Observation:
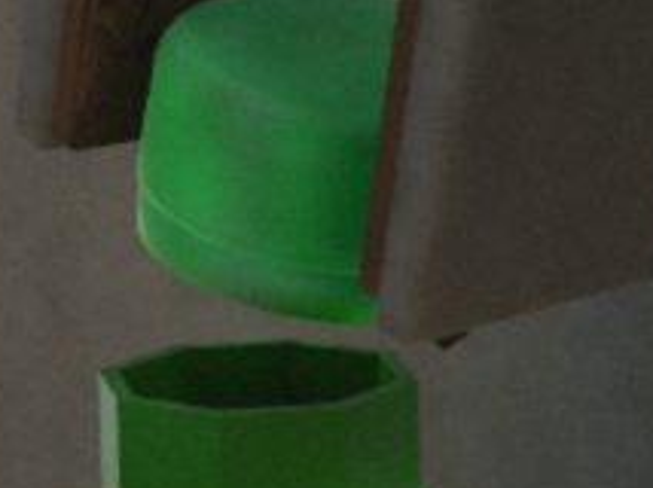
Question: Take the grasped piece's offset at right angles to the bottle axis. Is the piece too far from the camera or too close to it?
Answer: Too close to the camera, by 5.2 mm.
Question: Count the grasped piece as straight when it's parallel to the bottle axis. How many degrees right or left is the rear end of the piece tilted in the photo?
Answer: 9° right.
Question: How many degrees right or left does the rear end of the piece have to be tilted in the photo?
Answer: 9° left.
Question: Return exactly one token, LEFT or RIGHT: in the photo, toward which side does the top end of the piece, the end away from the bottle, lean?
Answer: RIGHT
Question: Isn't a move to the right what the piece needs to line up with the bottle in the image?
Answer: No
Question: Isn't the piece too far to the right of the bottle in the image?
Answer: Yes
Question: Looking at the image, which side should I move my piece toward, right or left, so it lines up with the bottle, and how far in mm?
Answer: Left, 5.8 mm
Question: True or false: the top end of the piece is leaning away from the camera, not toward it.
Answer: False
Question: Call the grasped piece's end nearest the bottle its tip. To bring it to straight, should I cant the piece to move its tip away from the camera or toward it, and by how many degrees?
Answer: Tip toward the camera, 11°
